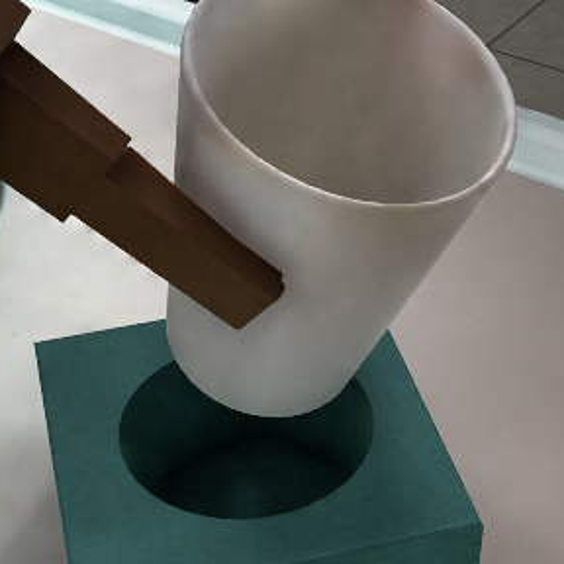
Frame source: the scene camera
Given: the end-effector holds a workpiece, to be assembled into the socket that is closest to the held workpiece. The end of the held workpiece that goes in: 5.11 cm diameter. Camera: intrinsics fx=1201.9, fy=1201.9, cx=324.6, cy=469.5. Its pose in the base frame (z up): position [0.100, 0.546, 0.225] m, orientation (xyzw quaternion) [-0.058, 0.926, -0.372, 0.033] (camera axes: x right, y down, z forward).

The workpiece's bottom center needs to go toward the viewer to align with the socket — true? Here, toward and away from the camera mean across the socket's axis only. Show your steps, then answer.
Bottom at (262, 337), socket at (246, 423)
Gap along the axis ≈ 9.5 mm
Pushed straight in, it lands at (264, 368)
Its miss has a component of 53.4 px away from the viewer
Scale that way ≈ 2.99 px/mm
Offset = 53.4 / 2.99 = 17.9 mm
Final answer: yes

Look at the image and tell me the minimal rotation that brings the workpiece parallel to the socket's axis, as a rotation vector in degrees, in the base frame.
[10, 18, 0]

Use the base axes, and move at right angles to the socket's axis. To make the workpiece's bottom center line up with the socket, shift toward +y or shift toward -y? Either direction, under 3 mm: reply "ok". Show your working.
Move to the right ≈ -5.0 mm, along [-0.97, -0.23, 0.00]
Move away from the viewer ≈ -17.9 mm, along [0.23, -0.97, 0.00]
y: -5.0 × -0.23 + -17.9 × -0.97 = 18.5 mm
Final answer: +y

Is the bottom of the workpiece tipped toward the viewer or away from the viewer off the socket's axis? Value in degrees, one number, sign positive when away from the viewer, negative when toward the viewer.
14

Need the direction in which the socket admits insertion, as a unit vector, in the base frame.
[0.00, 0.00, -1.00]

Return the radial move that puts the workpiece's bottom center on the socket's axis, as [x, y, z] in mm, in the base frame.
[0.8, 18.6, 0.0]

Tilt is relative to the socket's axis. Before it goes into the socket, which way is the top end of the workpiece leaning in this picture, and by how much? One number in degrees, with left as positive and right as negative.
-15°

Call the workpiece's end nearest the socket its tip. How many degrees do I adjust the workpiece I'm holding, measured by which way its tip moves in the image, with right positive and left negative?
15°

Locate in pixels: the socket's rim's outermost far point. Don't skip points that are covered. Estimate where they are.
(240, 341)

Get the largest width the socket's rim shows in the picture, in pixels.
256 px

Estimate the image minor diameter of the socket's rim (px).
176 px

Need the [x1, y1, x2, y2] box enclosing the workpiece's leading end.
[165, 261, 355, 418]

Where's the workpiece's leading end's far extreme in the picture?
(261, 262)

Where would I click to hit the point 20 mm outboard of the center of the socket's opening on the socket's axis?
(240, 354)

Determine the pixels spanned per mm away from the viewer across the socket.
3.1

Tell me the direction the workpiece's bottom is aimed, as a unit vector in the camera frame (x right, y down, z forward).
[-0.26, 0.50, 0.83]

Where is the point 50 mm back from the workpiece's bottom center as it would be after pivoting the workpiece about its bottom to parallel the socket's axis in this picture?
(247, 140)

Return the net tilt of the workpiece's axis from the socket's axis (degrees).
20 degrees
